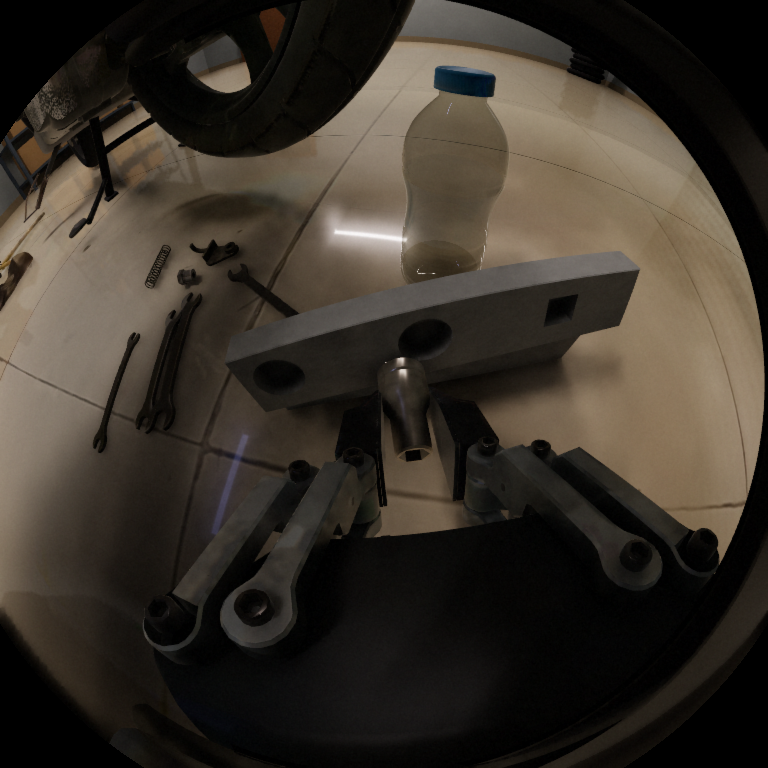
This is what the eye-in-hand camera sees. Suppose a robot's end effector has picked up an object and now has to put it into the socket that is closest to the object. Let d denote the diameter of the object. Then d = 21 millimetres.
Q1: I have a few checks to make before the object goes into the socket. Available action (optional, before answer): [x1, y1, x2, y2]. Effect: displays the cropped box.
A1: [290, 260, 540, 510]
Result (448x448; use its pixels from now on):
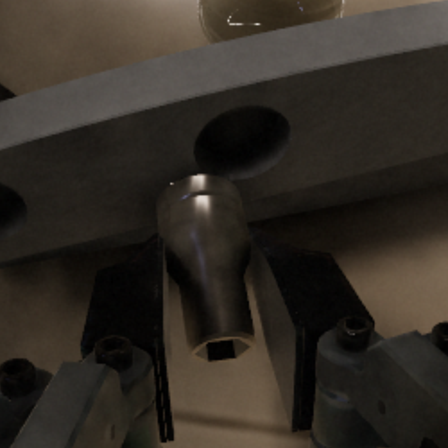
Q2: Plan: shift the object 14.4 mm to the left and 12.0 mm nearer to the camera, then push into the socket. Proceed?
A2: Not yet. That move goes the wrong way. Tilt the object's rear end 3° to the right, pivoting on its leading end. Shift the object 14.4 mm to the right and 12.0 mm nearer to the camera. Then guide it straight in.
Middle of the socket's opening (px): (243, 145)
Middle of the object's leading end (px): (197, 197)
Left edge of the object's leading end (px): (158, 206)
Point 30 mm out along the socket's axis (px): (278, 245)
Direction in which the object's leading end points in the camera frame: [-0.10, -0.79, 0.60]
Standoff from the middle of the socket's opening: 1.2 mm
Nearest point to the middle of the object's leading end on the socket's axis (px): (244, 148)
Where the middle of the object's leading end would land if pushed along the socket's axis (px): (196, 193)
